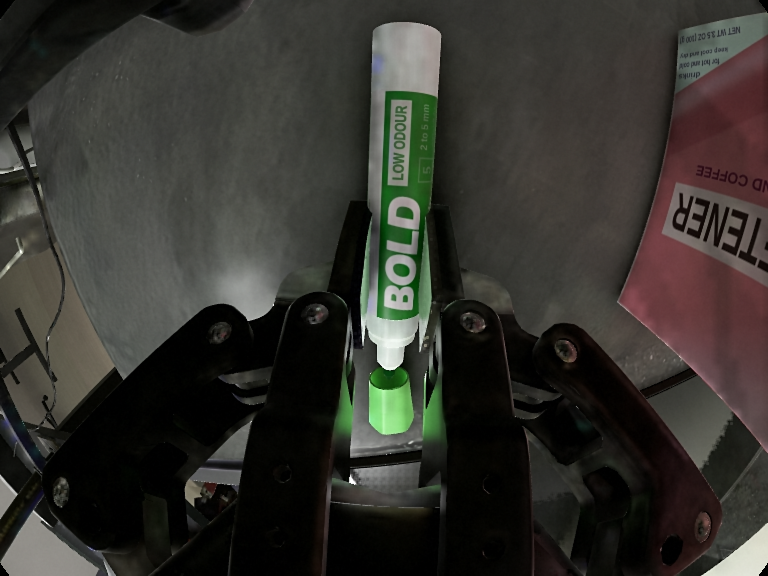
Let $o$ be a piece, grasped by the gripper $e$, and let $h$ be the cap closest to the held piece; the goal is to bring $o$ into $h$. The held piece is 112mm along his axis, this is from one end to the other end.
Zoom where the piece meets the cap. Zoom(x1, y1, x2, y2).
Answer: zoom(320, 310, 450, 440)
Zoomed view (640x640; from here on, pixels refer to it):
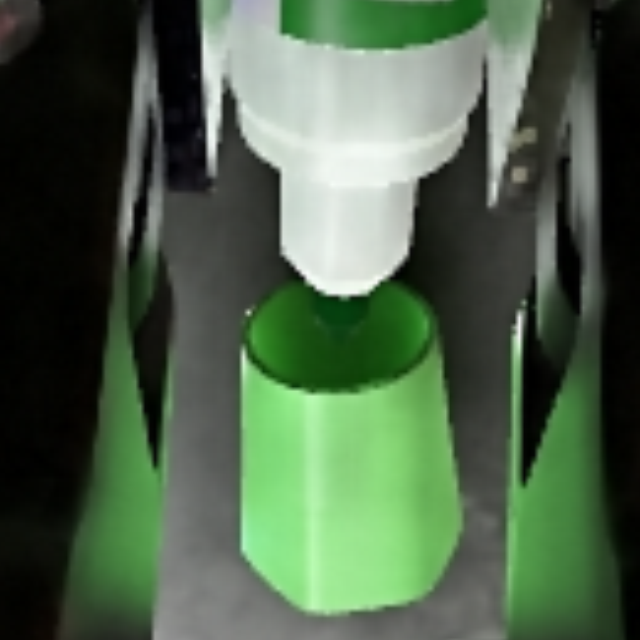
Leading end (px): [338, 337]
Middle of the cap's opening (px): [338, 329]
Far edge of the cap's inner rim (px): [335, 276]
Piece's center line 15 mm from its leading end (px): [349, 172]
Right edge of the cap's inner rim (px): [428, 323]
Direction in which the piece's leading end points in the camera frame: [-0.04, 0.91, 0.42]
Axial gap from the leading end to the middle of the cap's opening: 2.1 mm
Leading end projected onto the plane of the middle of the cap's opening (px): [340, 358]
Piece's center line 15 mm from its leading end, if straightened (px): [327, 170]
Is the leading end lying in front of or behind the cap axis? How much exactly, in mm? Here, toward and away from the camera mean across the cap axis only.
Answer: 3.5 mm in front
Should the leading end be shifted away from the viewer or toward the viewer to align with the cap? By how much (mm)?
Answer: 3.5 mm away
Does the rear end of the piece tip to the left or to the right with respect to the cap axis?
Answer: Right
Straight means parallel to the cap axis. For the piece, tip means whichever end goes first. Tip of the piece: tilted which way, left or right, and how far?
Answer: 6° to the left
